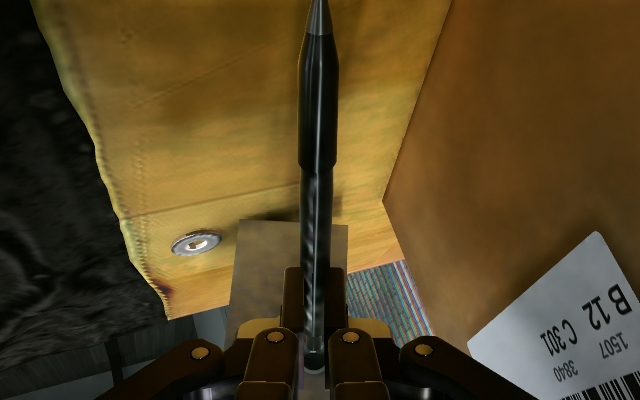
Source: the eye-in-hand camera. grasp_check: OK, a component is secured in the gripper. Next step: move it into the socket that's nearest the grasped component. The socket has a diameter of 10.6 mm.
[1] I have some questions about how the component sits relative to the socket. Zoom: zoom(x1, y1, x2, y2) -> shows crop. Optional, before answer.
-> zoom(280, 280, 400, 400)
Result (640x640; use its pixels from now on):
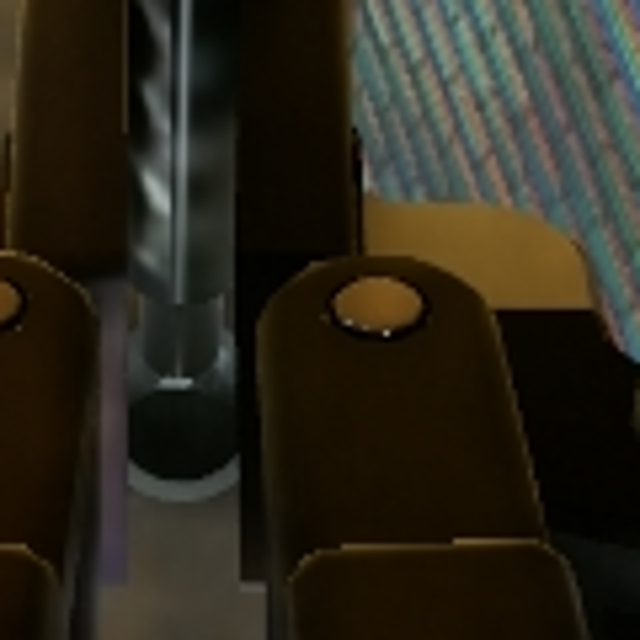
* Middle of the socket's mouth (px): (181, 408)
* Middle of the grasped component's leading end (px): (180, 343)
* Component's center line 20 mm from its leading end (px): (183, 187)
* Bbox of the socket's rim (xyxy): [108, 335, 253, 482]
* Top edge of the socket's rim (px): (181, 334)
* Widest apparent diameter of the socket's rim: 148 px
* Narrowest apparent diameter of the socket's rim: 144 px
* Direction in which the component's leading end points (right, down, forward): [-0.02, 0.72, 0.70]
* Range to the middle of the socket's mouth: 23.4 cm
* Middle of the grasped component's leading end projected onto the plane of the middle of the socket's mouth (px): (179, 350)
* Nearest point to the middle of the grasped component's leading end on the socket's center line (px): (181, 401)
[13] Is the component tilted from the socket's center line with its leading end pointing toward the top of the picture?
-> No
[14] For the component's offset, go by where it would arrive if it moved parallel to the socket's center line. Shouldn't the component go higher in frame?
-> No
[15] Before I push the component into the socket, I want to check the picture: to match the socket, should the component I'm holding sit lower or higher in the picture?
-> lower
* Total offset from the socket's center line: 4.2 mm
